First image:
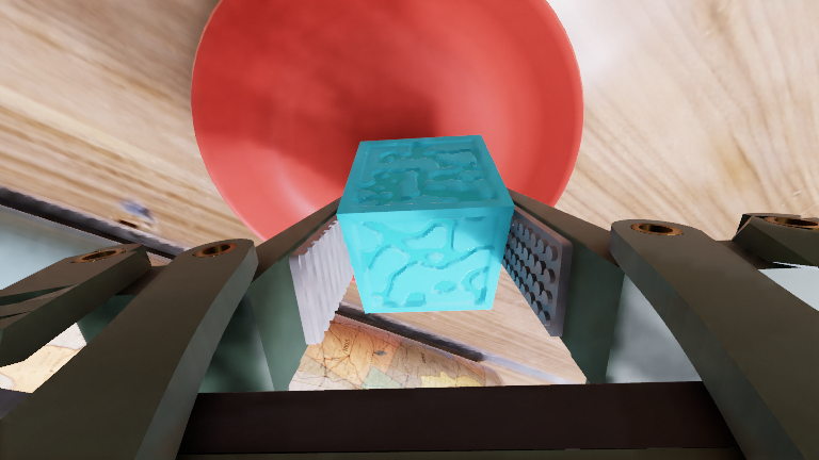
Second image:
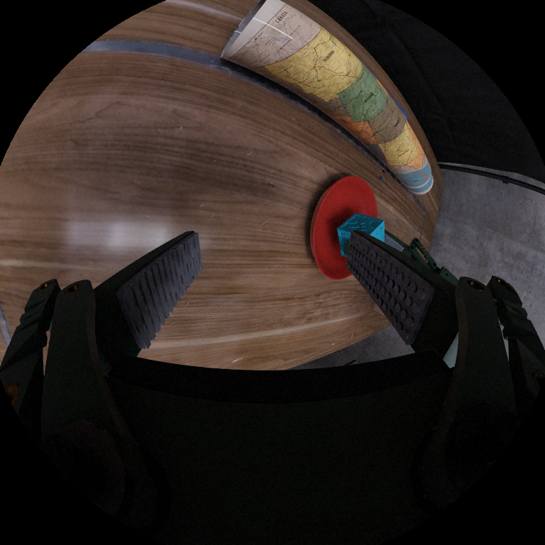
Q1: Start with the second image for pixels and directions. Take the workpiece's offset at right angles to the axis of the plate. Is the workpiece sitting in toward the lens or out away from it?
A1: in
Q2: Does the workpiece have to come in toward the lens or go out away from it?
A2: out
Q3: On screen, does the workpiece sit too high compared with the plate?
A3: No
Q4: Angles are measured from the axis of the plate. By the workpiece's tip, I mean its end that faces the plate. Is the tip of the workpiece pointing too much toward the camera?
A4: Yes
